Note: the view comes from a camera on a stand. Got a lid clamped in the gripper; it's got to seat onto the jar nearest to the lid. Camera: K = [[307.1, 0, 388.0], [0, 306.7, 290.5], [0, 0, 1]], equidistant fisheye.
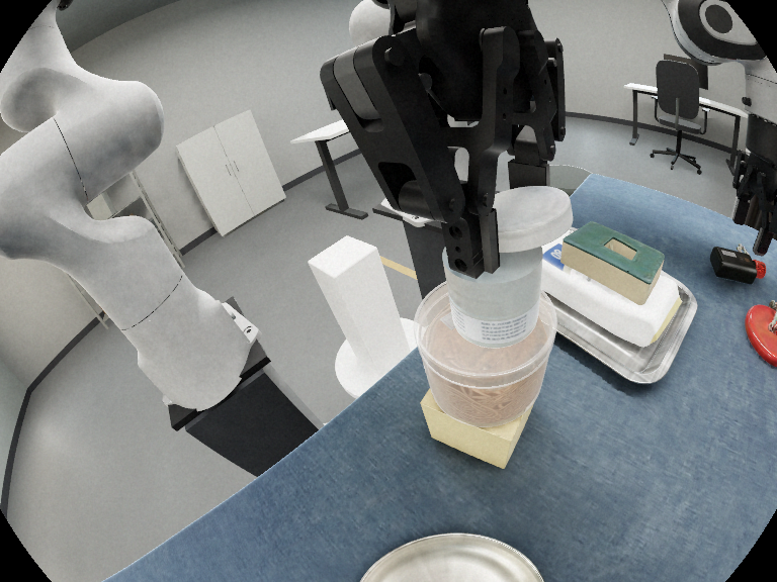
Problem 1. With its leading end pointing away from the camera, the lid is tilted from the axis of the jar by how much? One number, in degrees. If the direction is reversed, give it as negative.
-5.2
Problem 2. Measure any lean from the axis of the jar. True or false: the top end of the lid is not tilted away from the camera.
False
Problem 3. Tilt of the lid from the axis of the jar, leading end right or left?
Right
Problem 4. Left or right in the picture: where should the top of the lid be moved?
Right
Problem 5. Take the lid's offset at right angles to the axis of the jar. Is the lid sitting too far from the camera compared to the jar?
Yes
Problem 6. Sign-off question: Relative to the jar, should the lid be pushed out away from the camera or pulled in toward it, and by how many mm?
In toward the camera, 11.1 mm
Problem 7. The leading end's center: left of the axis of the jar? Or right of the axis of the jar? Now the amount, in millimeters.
Right, 14.2 mm
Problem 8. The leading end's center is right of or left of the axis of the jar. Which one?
Right
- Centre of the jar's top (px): (492, 250)
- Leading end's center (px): (520, 224)
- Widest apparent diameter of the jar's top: 101 px
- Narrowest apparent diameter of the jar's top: 58 px
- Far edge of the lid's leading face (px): (518, 205)
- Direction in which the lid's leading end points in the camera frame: [0.39, 0.79, 0.47]
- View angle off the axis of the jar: 55.9°
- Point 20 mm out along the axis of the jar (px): (489, 212)
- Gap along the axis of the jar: 7.0 mm
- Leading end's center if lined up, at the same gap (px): (491, 237)
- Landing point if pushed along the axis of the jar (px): (520, 237)
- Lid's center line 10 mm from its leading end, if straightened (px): (520, 206)
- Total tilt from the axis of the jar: 12.1°
